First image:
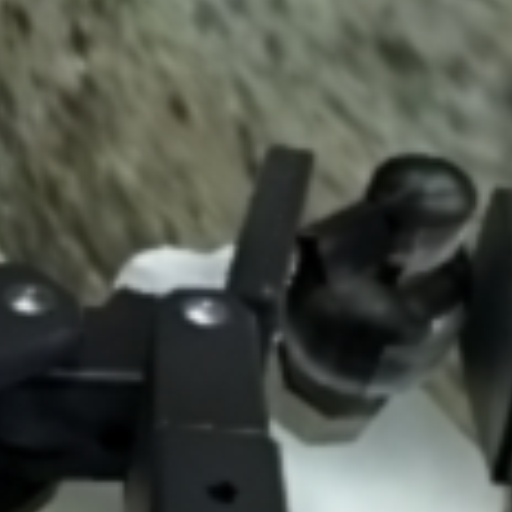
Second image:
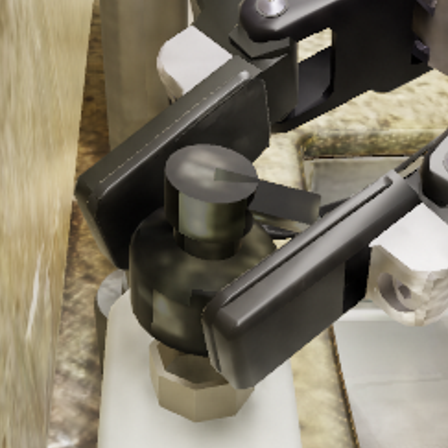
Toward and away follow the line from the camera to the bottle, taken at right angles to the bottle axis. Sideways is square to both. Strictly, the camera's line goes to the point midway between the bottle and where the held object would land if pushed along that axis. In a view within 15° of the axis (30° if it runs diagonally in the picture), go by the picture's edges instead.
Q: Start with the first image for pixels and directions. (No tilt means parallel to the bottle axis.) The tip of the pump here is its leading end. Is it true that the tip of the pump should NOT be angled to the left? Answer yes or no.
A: no
